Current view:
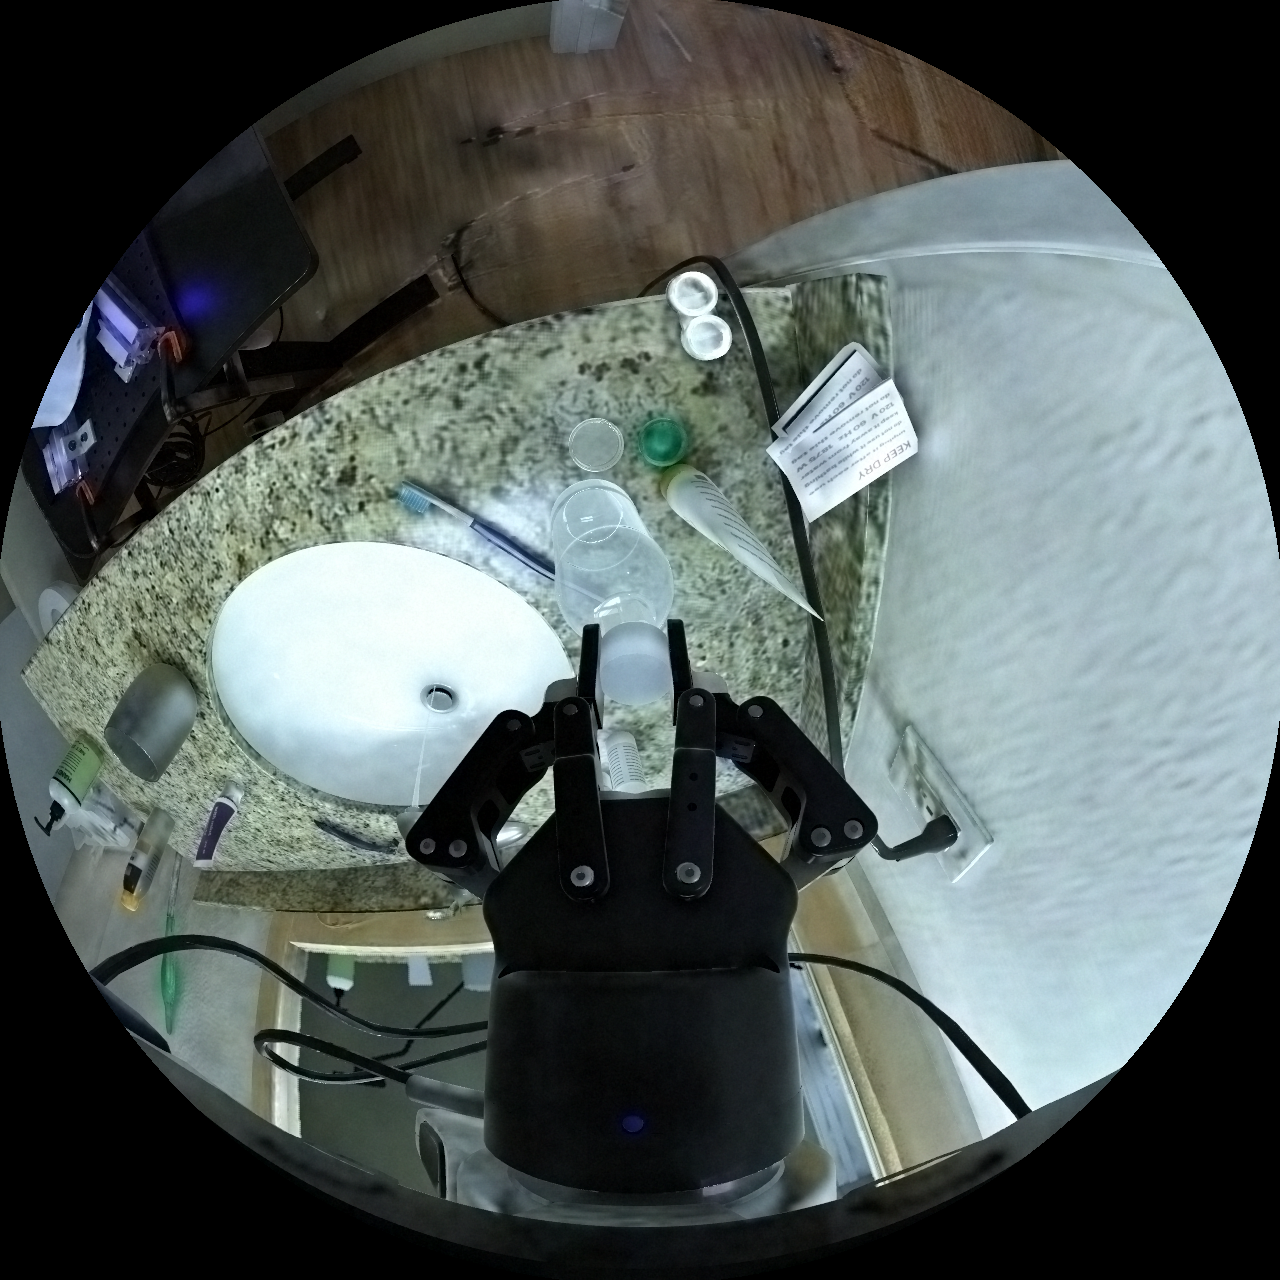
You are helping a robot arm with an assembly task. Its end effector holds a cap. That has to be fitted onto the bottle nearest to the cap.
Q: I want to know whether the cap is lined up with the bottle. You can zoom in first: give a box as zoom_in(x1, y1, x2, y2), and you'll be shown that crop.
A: zoom_in(580, 590, 690, 700)
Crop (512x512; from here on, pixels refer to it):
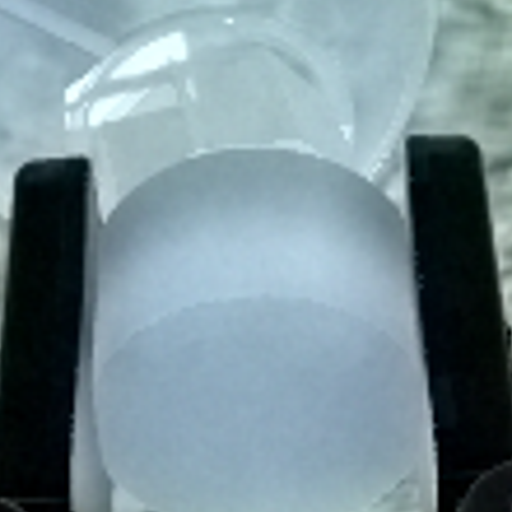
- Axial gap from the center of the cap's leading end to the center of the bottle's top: 4.3 mm
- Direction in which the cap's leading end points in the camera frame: [-0.03, -0.64, 0.77]
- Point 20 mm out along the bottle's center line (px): (290, 391)
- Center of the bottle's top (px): (246, 249)
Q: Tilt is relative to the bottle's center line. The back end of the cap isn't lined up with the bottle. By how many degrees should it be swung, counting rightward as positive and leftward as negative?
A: +10°
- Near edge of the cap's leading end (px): (214, 148)
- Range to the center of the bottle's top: 18.4 cm
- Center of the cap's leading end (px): (254, 277)
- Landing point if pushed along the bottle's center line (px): (246, 248)
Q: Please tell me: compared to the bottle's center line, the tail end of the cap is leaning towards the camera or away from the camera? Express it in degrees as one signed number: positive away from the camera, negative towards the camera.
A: 2
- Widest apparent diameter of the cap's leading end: 330 px
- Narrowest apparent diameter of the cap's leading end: 249 px
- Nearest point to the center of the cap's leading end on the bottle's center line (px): (255, 277)
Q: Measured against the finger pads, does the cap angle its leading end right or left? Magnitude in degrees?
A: Left, 1 degree
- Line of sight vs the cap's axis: 41 degrees
